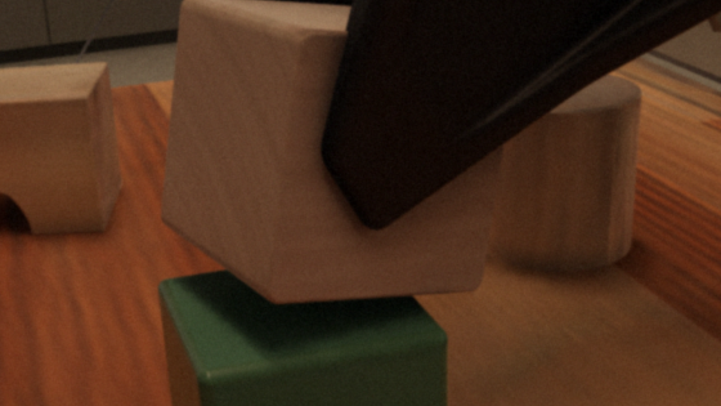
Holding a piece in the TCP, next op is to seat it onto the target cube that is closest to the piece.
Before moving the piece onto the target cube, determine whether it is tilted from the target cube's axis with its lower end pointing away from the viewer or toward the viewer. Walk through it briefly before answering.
If it were straight, the piece would be seen about 66° from end-on
It's seen about 73° from end-on
Its back end leans 73 - 66 = 7° away from the viewer, so its lower end points toward the viewer
So: Toward
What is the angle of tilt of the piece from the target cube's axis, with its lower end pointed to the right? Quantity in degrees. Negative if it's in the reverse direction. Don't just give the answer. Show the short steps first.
Lower end at [313, 258]
20 mm back along its center line: [336, 98]
If it were straight, that would be at [306, 102]
The difference has a component of 30.4 px to the right
At about 8.49 px/mm, that's 30.4 / 8.49 = 3.6 mm
Its back end leans asin(3.6 / 20) = 10° that way, so its lower end points to the left
So: -10
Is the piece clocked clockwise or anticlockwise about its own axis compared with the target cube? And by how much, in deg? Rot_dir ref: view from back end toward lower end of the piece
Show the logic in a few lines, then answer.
Across its lower end, its midline runs from [207, 262] to [410, 254]
Matched to the target cube, that would run from [198, 253] to [423, 262]
So it's rolled about 13° anticlockwise
So: Anticlockwise, 13°
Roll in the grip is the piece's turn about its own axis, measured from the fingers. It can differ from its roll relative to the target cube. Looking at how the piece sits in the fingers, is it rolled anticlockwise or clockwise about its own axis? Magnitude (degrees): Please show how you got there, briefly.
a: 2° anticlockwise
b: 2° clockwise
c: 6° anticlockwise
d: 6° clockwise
Across its lower end, its midline runs from [207, 262] to [410, 254]
Square in the fingers, that would run from [205, 261] to [412, 255]
So it's rolled about 2° anticlockwise
So: a
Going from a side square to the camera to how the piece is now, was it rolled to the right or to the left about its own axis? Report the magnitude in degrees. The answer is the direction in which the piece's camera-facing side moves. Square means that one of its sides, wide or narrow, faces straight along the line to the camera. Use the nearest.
Right, 33°
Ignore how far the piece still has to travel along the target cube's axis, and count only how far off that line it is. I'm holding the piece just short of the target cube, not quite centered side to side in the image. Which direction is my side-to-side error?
Rightward.
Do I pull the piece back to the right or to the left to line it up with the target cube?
left
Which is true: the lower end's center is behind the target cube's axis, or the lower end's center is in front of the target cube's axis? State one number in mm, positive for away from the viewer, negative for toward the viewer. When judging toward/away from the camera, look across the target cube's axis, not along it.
4.3
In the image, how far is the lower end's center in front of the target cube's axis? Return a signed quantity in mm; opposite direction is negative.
-4.3
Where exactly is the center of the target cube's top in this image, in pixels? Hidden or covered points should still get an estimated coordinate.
[293, 302]
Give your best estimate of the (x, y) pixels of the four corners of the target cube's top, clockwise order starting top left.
[154, 276], [369, 242], [453, 333], [197, 377]
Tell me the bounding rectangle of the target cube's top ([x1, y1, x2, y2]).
[154, 242, 453, 377]
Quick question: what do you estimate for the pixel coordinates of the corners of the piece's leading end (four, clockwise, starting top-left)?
[158, 226], [349, 221], [482, 292], [266, 306]
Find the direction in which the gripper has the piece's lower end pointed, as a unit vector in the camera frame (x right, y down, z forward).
[-0.11, 0.95, 0.30]
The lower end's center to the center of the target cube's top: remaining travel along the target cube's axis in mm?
3.9 mm
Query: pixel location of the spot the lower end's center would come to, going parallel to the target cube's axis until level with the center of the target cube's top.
[314, 286]
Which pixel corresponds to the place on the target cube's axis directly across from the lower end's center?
[291, 273]
